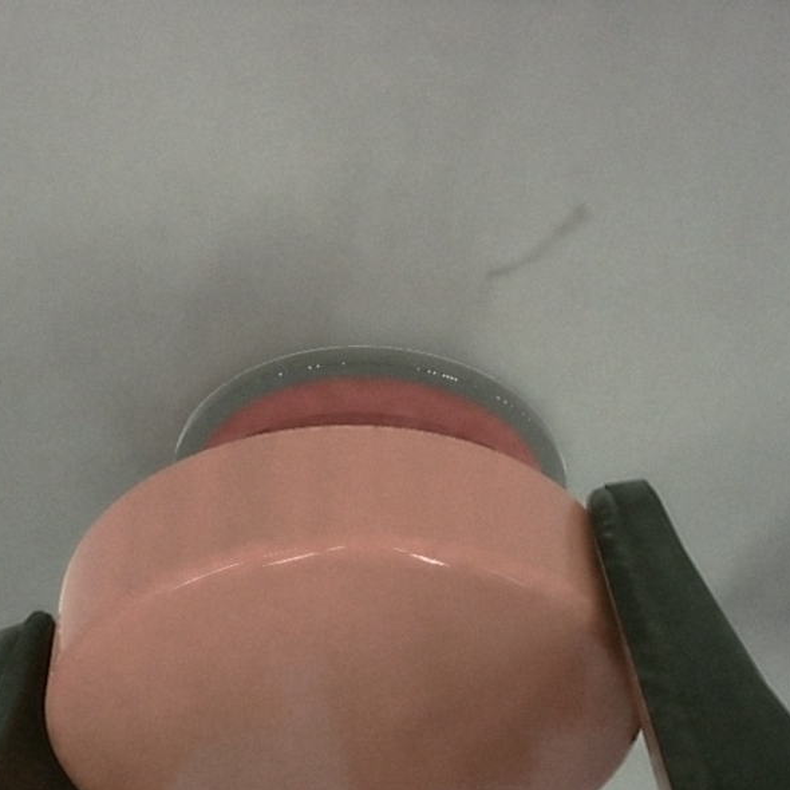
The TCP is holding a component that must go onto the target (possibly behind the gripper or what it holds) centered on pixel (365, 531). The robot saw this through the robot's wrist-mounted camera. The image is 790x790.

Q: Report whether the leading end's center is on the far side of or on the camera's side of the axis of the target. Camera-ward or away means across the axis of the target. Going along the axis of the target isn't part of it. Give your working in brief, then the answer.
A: Leading end at [340, 629], target at [365, 531]
Gap along the axis ≈ 32.3 mm
Pushed straight on, it lands at [357, 393]
Its miss has a component of 136.4 px towards the camera
Scale that way ≈ 4.99 px/mm
Offset = 136.4 / 4.99 = 27.3 mm
Final answer: camera's side
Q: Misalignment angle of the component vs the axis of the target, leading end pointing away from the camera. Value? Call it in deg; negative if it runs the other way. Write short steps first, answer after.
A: If it were straight, the component would be seen about 59° from end-on
It's seen about 52° from end-on
Its back end leans 59 - 52 = 7° towards the camera, so its leading end points away from the camera
Final answer: 7
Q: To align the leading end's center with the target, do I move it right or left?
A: right
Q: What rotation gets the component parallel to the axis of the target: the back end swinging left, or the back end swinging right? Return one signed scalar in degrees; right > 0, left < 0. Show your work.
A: Leading end at [340, 629]
10 mm back along its center line: [344, 713]
If it were straight, that would be at [334, 719]
The difference has a component of 9.3 px right
At about 10.51 px/mm, that's 9.3 / 10.51 = 0.9 mm
Its back end leans asin(0.9 / 10) = 5° that way, so its leading end points left
Final answer: -5
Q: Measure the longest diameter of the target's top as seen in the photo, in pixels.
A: 358
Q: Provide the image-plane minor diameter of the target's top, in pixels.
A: 212
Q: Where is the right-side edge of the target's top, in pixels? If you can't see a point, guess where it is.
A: [544, 543]
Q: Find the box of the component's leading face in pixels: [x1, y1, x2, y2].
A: [60, 424, 620, 773]
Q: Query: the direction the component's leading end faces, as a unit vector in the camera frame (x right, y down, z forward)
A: [-0.01, -0.73, 0.69]
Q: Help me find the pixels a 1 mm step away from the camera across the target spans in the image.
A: 4.3
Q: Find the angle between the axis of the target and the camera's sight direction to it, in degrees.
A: 54
